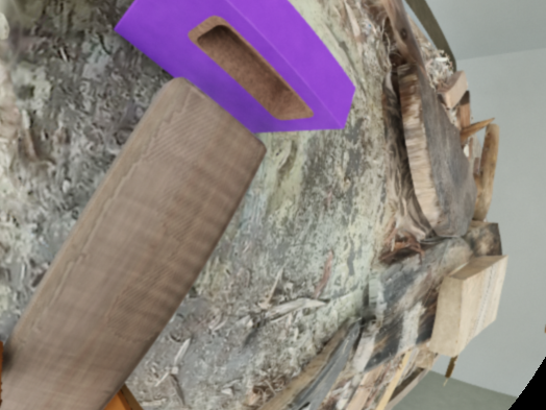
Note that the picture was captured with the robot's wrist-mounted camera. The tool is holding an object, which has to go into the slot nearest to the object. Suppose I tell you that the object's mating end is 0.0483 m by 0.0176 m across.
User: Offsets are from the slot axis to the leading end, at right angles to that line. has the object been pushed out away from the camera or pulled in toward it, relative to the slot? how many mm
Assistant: pushed out away from the camera, 6.5 mm
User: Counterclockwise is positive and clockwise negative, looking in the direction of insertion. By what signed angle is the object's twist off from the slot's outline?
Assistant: +2°
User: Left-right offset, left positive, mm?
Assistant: 4.6 mm
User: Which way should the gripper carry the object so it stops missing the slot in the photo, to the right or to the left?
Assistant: It should carry it to the right.
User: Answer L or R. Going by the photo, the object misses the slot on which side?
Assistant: L
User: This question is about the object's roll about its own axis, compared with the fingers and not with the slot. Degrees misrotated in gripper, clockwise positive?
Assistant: -2°
